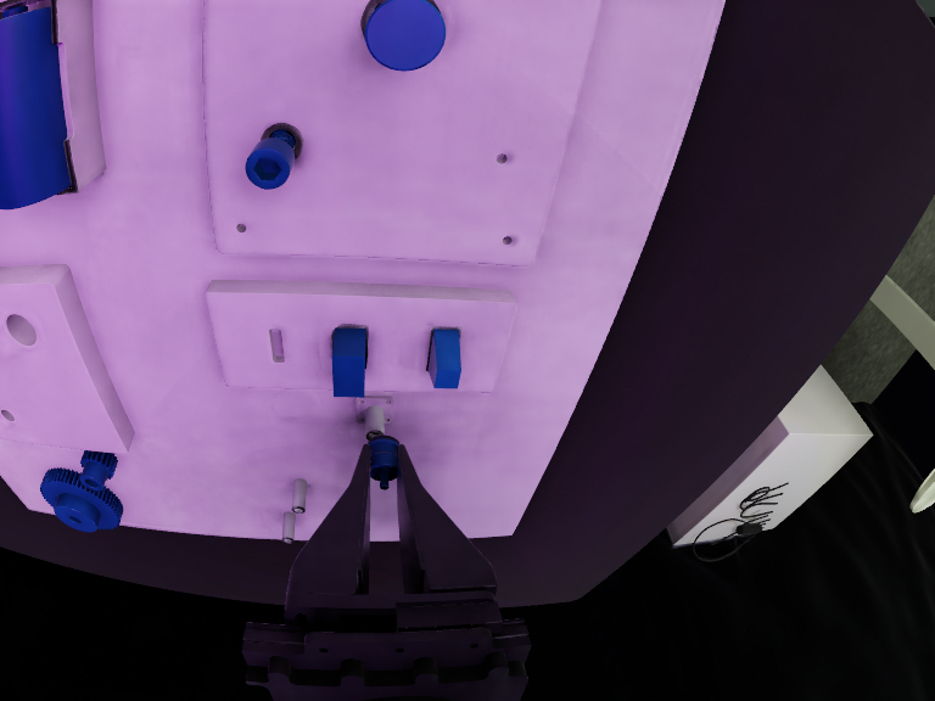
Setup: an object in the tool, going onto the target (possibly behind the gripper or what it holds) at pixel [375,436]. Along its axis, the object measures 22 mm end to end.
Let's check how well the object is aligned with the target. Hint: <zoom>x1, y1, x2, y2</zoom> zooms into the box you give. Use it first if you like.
<zoom>310, 380, 440, 510</zoom>
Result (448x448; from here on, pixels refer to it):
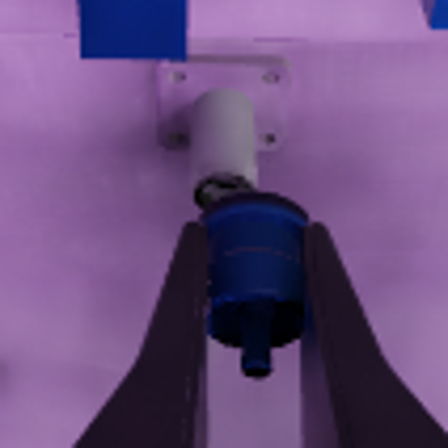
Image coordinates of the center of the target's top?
[224, 196]
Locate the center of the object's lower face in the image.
[253, 223]
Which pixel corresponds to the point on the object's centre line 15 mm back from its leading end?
[255, 324]
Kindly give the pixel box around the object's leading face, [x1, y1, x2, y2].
[196, 188, 311, 257]
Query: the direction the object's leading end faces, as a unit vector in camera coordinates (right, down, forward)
[-0.13, -0.66, 0.74]
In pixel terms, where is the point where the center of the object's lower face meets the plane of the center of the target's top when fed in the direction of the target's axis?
[251, 171]
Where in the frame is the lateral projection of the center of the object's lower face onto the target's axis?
[225, 248]
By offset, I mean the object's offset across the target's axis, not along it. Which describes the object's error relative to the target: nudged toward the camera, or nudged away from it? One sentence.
It's nudged toward the camera.
